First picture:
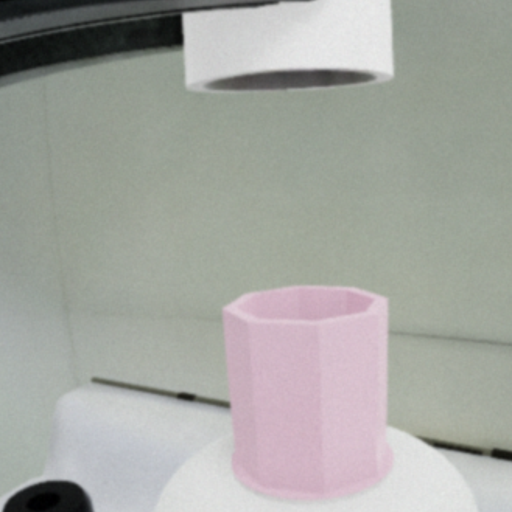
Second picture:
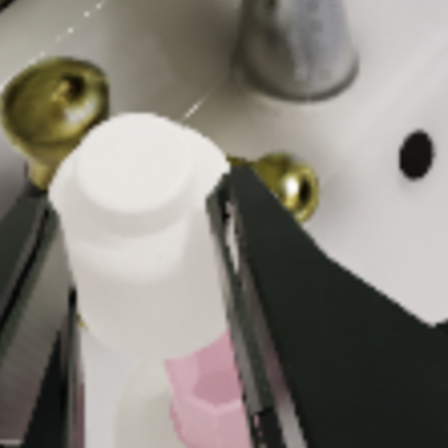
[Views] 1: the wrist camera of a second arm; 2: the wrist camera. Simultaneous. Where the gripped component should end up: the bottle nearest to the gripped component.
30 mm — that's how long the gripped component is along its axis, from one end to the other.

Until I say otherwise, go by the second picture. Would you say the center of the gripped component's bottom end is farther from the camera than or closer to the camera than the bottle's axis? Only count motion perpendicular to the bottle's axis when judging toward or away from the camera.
farther
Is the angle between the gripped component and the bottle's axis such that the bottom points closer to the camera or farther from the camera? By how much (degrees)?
farther, 1°
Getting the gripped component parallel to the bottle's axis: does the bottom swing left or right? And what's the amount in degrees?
right, 1°
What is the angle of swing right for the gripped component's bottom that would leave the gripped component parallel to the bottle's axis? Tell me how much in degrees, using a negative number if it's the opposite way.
1
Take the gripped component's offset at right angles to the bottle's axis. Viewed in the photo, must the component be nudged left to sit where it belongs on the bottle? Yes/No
No
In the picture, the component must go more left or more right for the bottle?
More right
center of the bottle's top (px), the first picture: (305, 302)
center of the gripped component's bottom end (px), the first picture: (289, 81)
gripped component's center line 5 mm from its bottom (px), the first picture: (287, 40)
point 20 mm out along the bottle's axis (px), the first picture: (298, 121)
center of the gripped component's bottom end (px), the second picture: (160, 282)
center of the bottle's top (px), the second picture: (220, 361)
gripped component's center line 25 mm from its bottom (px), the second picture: (137, 181)
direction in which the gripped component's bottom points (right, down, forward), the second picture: [0.13, 0.63, 0.77]
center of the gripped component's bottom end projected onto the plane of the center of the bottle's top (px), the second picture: (179, 359)
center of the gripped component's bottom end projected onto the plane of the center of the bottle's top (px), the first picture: (297, 290)
